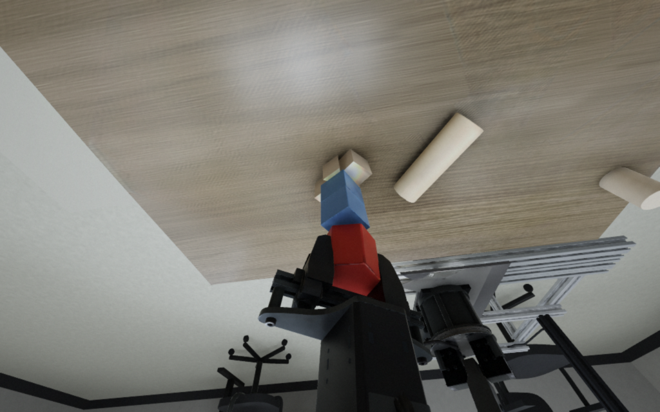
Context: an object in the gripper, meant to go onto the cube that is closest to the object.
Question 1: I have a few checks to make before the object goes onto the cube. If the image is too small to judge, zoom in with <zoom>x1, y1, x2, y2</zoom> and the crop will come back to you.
<zoom>270, 180, 410, 320</zoom>
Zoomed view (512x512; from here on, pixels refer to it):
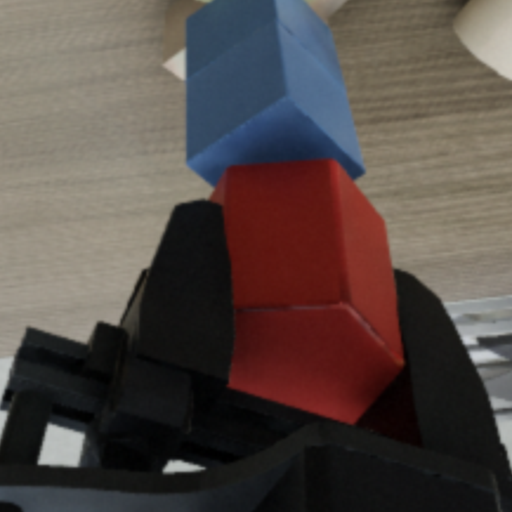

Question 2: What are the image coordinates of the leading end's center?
[287, 226]

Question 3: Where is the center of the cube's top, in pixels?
[276, 169]

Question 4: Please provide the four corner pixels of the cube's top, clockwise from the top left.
[182, 165], [287, 94], [369, 174], [267, 235]

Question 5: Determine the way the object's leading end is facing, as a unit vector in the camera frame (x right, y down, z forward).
[0.06, -0.57, 0.82]

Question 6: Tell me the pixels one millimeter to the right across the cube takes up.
4.4

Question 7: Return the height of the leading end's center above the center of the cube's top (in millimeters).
5.6

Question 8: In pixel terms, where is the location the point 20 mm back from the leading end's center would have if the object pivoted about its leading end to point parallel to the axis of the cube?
[297, 296]

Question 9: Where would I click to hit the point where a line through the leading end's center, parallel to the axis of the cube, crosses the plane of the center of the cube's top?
[285, 209]

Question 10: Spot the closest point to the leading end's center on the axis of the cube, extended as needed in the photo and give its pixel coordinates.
[279, 187]

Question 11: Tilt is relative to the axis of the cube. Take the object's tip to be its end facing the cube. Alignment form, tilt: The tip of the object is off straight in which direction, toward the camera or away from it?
The tip is off straight by 3° away from the camera.

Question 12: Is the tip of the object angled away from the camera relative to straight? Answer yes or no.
yes

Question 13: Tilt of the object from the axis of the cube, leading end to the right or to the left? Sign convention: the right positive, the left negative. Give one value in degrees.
5

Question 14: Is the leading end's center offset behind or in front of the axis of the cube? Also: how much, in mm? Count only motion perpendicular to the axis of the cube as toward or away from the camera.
12.7 mm behind

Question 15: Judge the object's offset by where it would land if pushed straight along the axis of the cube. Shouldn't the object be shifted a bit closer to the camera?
Yes
